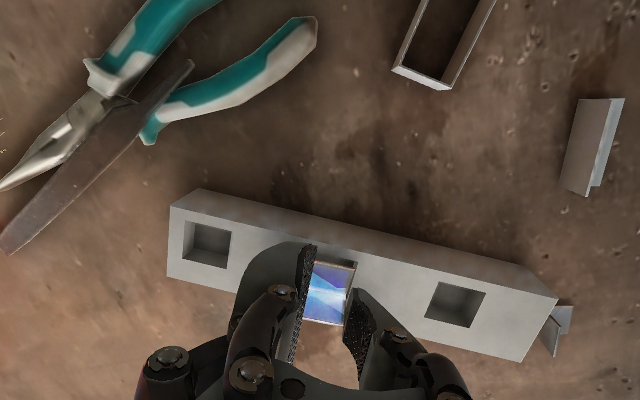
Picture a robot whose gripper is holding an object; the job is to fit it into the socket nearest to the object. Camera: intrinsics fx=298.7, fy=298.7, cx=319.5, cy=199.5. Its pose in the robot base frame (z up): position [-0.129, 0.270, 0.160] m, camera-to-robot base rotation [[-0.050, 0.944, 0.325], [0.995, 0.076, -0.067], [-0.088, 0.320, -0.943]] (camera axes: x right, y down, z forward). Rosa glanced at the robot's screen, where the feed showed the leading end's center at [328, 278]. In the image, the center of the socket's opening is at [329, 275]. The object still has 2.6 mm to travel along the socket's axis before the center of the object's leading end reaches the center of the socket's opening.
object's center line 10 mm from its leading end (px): [327, 293]
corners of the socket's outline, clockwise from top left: [311, 250], [358, 261], [347, 298], [302, 287]
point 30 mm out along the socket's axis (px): [325, 316]
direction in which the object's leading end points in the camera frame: [0.08, -0.48, 0.87]
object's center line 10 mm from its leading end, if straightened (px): [327, 290]
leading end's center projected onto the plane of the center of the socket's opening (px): [329, 275]

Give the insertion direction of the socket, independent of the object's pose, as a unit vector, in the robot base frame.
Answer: [0.00, 0.00, -1.00]

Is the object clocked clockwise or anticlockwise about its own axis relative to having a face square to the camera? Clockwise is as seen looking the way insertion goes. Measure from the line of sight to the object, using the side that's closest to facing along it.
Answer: clockwise

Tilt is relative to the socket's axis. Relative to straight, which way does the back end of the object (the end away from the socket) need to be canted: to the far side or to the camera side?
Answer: Camera side

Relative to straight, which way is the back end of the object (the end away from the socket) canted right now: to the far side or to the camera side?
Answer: Far side

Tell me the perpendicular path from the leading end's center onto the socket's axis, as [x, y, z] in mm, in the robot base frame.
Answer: [0.0, 0.3, 0.0]

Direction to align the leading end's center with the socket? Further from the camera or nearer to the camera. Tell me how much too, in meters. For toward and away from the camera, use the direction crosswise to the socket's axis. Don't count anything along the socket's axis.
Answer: 0.0000 m

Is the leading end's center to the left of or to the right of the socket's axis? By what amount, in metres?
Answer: 0.0003 m left

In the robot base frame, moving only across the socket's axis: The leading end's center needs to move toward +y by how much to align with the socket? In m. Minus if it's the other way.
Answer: 0.0003
